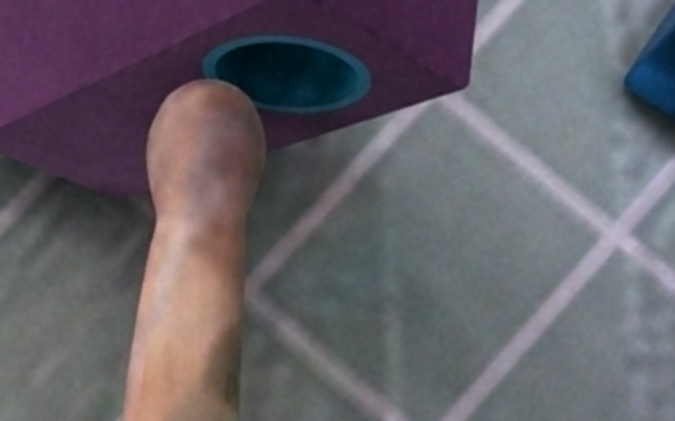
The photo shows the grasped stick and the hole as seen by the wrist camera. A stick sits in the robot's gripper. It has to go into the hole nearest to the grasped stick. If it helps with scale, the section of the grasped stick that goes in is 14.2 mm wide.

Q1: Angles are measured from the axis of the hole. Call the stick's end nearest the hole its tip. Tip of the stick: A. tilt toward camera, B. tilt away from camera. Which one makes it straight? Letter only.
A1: A
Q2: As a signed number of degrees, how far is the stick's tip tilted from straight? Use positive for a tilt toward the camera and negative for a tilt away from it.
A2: -2°
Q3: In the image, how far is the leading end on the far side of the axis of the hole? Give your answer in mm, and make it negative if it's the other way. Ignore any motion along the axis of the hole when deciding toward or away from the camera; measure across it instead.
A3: 0.3
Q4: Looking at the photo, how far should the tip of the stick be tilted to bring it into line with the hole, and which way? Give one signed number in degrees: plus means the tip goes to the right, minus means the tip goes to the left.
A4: 7°
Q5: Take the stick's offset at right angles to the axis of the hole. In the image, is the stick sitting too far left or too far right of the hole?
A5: Left
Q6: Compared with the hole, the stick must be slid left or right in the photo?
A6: Right
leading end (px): [208, 84]
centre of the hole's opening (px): [286, 76]
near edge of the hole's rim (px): [293, 42]
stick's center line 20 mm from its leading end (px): [205, 242]
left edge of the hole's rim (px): [214, 67]
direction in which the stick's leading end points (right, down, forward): [0.03, -0.98, 0.19]
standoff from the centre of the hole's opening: 2.1 mm
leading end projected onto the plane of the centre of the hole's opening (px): [210, 68]
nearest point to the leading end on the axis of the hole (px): [283, 93]
